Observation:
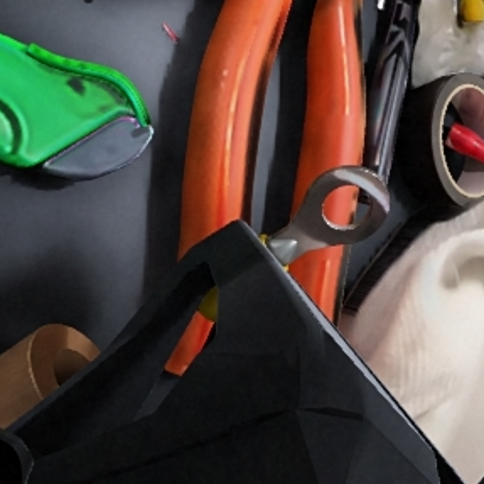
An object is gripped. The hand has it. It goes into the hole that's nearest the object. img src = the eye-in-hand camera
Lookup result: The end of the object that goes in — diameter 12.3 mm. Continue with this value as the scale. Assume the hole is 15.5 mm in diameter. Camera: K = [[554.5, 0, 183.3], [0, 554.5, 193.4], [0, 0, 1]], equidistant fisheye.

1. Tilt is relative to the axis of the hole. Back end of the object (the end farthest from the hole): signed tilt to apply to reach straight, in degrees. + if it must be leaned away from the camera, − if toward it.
5°

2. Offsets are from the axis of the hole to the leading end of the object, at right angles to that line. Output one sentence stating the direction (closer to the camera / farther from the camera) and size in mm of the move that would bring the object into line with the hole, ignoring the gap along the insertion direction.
Move it 9.9 mm closer to the camera.

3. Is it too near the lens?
No

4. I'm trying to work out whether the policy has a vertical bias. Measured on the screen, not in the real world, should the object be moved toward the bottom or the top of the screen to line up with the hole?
Bottom
